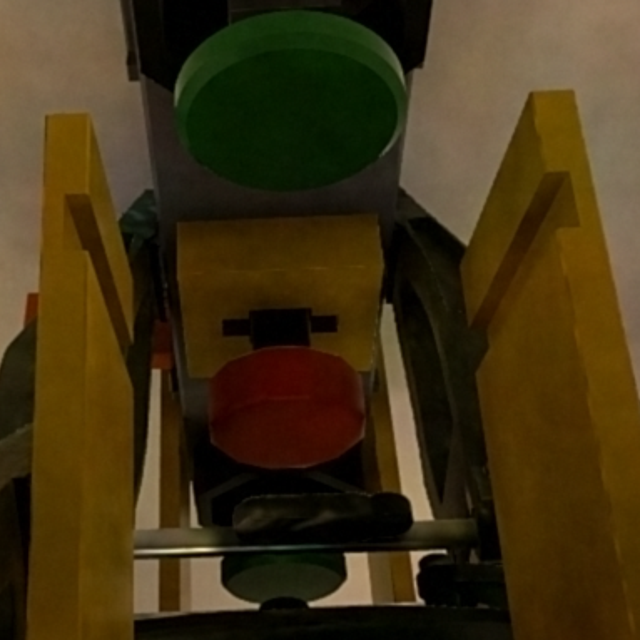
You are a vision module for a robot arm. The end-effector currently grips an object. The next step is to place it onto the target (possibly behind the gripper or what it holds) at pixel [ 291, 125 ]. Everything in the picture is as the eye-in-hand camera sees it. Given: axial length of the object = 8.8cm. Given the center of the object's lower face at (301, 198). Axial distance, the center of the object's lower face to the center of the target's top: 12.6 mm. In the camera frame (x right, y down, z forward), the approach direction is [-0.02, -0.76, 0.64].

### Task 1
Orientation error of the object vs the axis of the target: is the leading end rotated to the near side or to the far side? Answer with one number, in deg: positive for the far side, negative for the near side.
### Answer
-13
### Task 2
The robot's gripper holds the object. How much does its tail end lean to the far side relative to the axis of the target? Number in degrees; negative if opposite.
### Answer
13
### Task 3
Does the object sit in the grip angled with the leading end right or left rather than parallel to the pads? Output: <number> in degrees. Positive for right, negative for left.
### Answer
1
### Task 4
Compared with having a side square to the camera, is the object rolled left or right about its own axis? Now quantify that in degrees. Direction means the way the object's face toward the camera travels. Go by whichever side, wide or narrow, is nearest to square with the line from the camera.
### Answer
right, 4°
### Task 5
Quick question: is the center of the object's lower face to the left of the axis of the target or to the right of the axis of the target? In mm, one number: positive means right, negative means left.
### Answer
0.5
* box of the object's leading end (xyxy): [44, 87, 574, 281]
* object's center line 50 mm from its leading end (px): (333, 606)
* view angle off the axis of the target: 48°
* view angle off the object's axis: 64°
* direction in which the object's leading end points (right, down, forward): [-0.04, -0.89, 0.46]
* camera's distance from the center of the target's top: 15.8 cm
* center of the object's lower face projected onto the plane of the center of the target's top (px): (295, 126)
